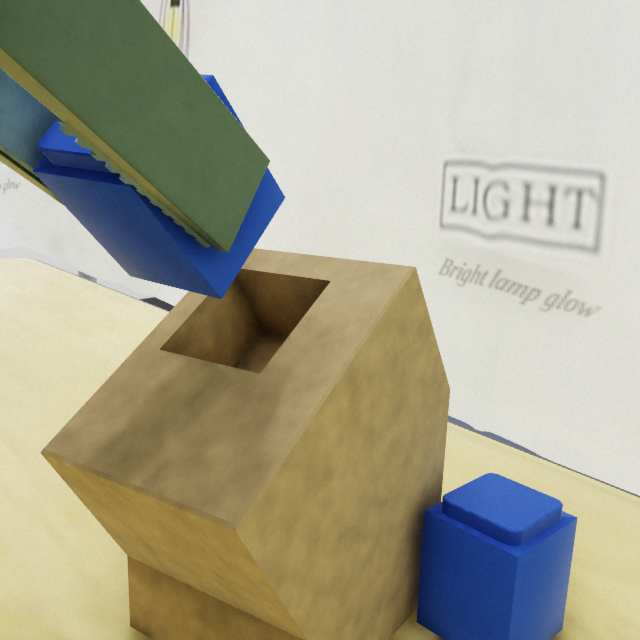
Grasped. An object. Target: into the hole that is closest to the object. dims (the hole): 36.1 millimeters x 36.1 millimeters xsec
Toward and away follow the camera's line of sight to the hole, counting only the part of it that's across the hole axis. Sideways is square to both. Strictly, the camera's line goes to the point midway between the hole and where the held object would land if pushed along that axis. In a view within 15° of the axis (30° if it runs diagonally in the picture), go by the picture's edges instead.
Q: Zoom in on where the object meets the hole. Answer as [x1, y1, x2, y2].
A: [130, 100, 460, 430]
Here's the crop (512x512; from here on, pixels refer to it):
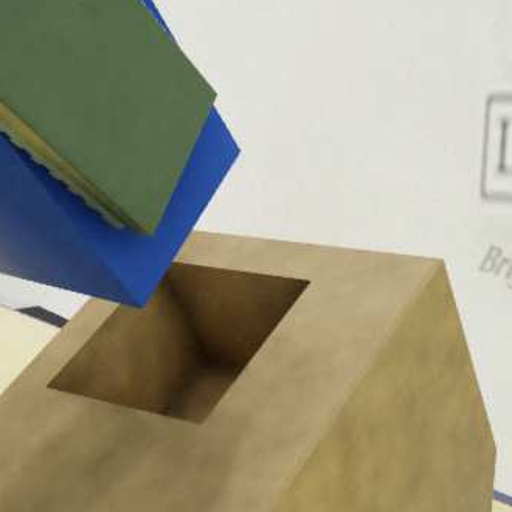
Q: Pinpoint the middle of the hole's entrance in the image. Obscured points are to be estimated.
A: (178, 334)
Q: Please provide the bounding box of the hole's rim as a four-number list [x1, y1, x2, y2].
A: [45, 259, 311, 424]
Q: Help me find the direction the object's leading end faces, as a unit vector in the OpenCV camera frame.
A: [0.36, 0.55, 0.75]
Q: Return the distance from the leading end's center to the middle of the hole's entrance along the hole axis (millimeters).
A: 26.7 mm
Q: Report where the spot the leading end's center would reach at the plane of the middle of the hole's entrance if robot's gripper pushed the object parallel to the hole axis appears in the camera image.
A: (177, 333)
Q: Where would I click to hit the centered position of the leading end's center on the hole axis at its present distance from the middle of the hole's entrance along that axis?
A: (119, 213)
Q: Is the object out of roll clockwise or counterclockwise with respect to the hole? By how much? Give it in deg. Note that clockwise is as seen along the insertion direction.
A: clockwise, 2 deg
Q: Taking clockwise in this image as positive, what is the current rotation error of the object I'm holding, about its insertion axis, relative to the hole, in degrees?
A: +2°
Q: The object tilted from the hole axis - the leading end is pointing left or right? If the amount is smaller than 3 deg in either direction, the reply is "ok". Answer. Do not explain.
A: right
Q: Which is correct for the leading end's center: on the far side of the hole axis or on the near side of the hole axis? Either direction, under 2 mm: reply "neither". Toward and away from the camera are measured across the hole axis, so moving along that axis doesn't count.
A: neither
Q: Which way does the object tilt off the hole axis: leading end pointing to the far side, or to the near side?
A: far side
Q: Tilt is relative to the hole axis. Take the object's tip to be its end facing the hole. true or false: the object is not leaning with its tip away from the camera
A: false
